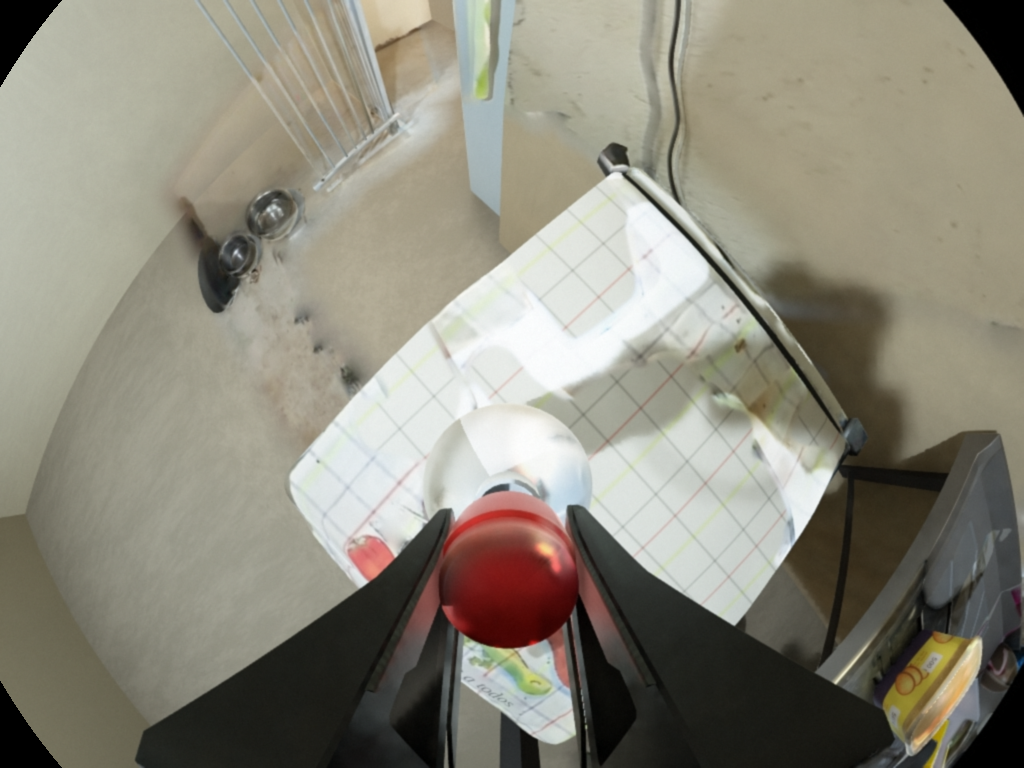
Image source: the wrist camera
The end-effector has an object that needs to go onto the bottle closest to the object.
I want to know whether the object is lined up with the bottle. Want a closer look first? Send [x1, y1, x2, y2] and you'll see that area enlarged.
[410, 460, 600, 650]
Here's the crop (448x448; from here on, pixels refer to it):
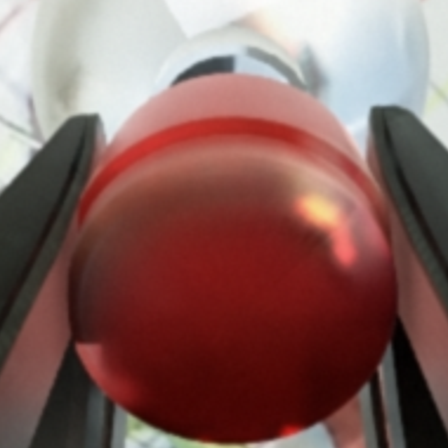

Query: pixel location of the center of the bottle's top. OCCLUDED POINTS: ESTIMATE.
[230, 126]

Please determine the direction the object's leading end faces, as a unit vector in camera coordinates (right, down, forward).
[-0.01, 0.08, 1.00]

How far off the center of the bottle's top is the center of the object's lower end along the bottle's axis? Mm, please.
Can't tell exactly from nearly end-on: probably 15 to 29 mm. A look from the side would help.

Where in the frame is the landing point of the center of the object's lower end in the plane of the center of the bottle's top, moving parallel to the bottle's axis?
[232, 138]

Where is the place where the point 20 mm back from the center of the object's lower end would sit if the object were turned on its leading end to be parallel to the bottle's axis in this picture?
[233, 272]

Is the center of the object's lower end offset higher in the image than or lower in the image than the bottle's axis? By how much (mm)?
2 mm lower

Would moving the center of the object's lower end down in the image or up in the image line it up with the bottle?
up
